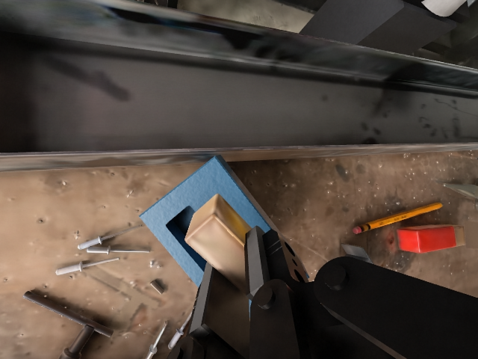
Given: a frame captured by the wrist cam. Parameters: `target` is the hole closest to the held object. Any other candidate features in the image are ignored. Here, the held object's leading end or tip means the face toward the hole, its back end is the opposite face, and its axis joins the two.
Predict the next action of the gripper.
Tilt the held object's back end 5.6 degrees left and 11.1 degrees to the near side, pivoting on its leading end. Twist it 2.5 degrees clockwise, as seen from its back end. Shift the held object 19.2 mm left and 23.4 mm to the far side. Then guide it straight in.
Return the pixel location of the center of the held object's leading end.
(245, 243)
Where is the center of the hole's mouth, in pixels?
(207, 252)
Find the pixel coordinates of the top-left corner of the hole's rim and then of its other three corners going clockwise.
(163, 224), (189, 204), (250, 280), (225, 298)
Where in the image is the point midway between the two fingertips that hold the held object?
(246, 267)
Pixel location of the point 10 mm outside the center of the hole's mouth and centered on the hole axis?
(204, 260)
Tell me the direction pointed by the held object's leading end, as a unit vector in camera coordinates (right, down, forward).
[-0.02, -0.34, 0.94]
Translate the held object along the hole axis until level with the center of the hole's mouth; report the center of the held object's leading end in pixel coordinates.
(245, 225)
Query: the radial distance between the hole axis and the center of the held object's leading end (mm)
30.2 mm
